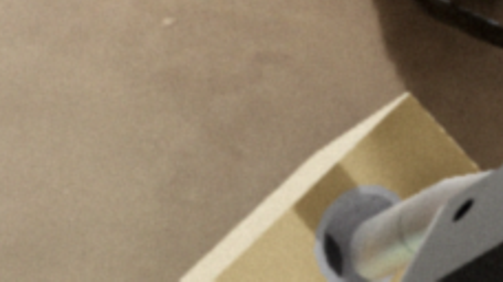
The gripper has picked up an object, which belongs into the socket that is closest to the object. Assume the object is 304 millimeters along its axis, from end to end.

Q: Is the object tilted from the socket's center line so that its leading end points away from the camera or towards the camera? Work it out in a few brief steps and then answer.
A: If it were straight, the object would be seen about 27° from end-on
It's seen about 34° from end-on
Its rear end leans 34 - 27 = 7° away from the camera, so its leading end points towards the camera
Final answer: Towards
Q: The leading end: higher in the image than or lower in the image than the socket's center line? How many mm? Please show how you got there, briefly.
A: Leading end at (376, 248), socket at (364, 237)
Gap along the axis ≈ 3.4 mm
Pushed straight in, it lands at (370, 251)
Its miss has a component of 15.2 px down in the image
Scale that way ≈ 4.37 px/mm
Offset = 15.2 / 4.37 = 3.5 mm
Final answer: 3.5 mm lower
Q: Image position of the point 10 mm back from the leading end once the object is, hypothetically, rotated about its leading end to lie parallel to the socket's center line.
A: (396, 238)
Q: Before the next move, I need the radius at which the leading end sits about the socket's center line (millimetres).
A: 3.5
